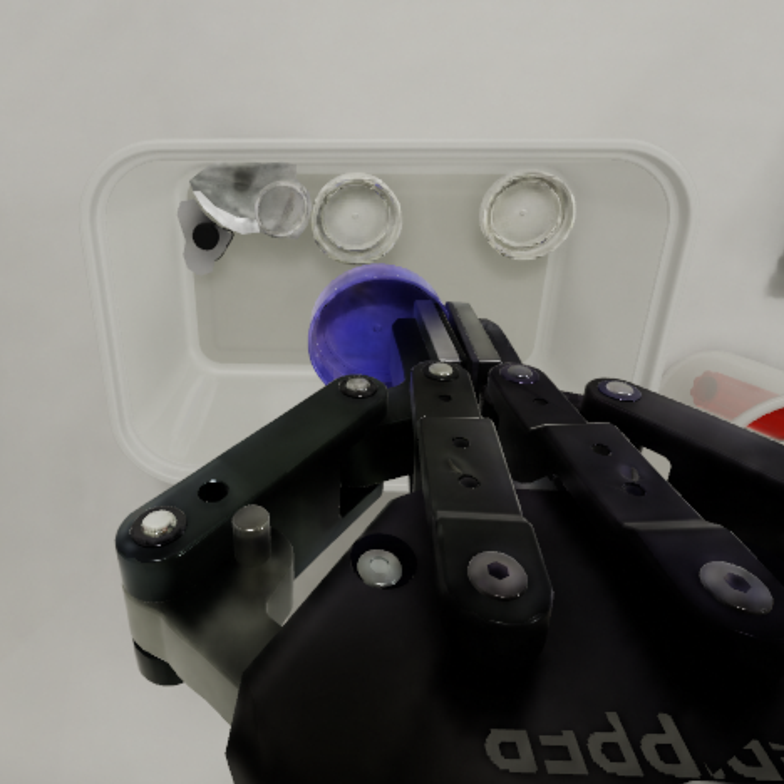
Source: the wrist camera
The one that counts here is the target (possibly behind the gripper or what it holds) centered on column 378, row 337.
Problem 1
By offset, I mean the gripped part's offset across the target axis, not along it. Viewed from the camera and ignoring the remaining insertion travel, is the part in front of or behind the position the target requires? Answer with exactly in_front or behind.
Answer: in_front
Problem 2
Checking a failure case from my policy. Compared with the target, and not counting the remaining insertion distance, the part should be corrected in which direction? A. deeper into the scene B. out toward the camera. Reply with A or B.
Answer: A
